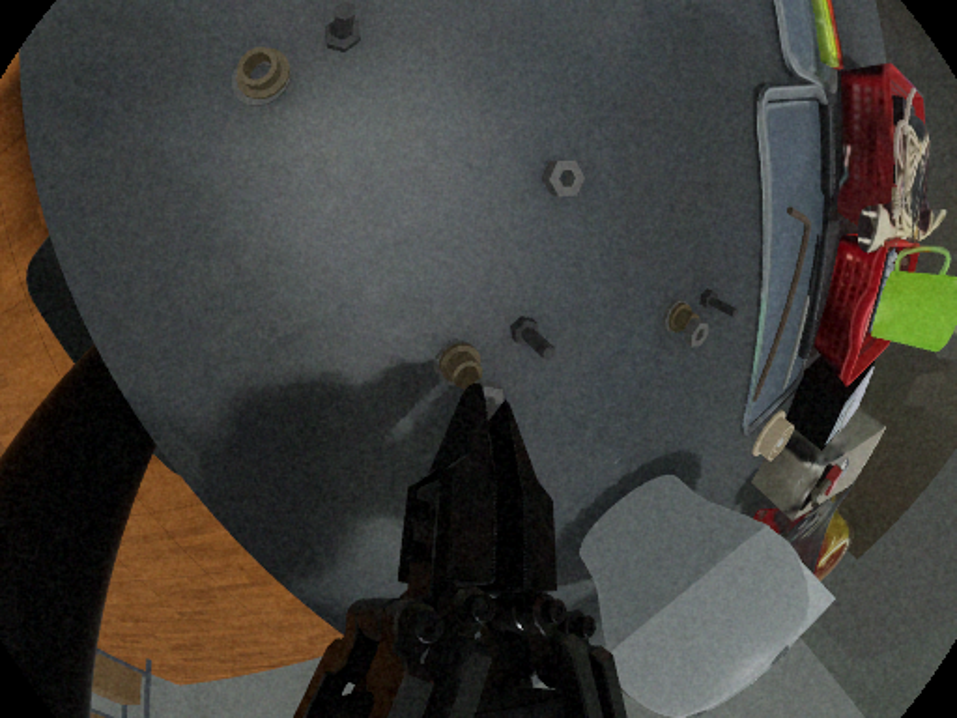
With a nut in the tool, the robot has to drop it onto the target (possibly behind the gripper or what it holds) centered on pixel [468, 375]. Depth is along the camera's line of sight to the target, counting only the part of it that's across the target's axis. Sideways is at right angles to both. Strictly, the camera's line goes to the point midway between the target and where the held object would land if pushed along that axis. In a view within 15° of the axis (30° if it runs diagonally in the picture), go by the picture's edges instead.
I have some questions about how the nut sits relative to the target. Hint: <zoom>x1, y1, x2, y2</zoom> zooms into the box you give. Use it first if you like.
<zoom>370, 260, 560, 450</zoom>
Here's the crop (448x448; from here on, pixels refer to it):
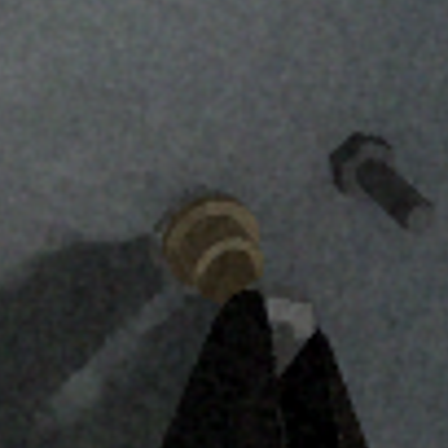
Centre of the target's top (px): [230, 271]
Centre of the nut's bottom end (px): [262, 319]
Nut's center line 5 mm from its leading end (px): [274, 337]
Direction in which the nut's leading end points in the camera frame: [-0.31, -0.41, 0.86]
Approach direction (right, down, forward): [-0.34, -0.46, 0.82]
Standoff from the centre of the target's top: 2.8 mm
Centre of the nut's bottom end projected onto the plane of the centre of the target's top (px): [255, 308]

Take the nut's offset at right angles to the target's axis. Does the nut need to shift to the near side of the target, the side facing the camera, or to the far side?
near

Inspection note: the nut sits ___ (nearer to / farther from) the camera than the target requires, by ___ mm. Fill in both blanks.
Farther from, 7.7 mm

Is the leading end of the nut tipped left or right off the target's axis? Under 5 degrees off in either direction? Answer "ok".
ok
